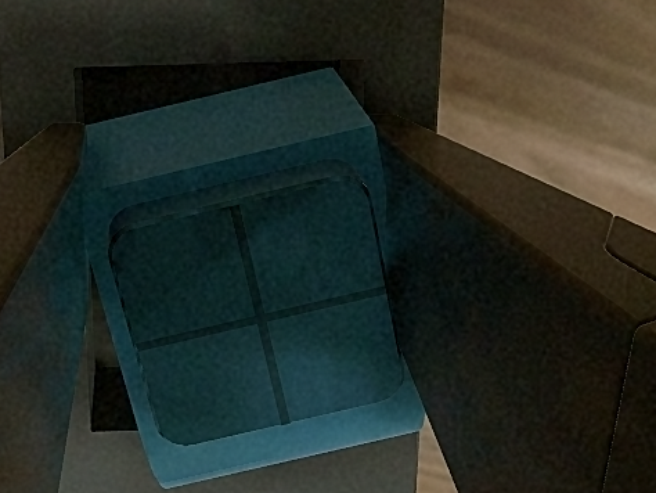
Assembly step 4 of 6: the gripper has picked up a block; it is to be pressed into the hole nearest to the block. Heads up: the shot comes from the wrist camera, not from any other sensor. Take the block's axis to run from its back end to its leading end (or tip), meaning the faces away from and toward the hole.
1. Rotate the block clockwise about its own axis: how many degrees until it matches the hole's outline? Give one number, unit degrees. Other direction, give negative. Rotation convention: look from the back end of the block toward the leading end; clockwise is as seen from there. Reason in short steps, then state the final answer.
Across its leading end, its midline runs from [125, 295] to [366, 238]
Matched to the hole, that would run from [121, 272] to [368, 262]
So it's rolled about 12° anticlockwise
=> 12

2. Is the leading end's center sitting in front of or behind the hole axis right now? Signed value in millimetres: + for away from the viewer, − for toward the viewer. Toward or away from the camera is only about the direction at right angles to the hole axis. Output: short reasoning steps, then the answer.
Leading end at [245, 267], hole at [220, 255]
Gap along the axis ≈ 1.0 mm
Pushed straight in, it lands at [244, 263]
Its miss has a component of 12.1 px away from the viewer
Scale that way ≈ 7.03 px/mm
Offset = 12.1 / 7.03 = 1.7 mm
=> 1.7

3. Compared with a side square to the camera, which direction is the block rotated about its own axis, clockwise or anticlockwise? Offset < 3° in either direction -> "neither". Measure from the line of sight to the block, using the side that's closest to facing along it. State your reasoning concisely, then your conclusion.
Across its leading end, its midline runs from [125, 295] to [366, 238]
Square to the camera, that would run from [125, 296] to [366, 237]
So it's rolled about 1° clockwise
=> neither

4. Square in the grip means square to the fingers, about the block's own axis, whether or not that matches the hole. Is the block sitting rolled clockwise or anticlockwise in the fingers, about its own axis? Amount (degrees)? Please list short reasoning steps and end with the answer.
Across its leading end, its midline runs from [125, 295] to [366, 238]
Square in the fingers, that would run from [121, 271] to [368, 262]
So it's rolled about 12° anticlockwise
=> Anticlockwise, 12°

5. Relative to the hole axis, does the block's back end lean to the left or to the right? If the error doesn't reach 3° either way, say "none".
none

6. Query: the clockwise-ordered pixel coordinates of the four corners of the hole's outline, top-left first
[73, 67], [365, 59], [352, 423], [90, 432]

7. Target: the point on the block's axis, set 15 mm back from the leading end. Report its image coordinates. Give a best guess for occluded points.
[263, 335]

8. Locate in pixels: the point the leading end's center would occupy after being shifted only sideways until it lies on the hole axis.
[221, 259]
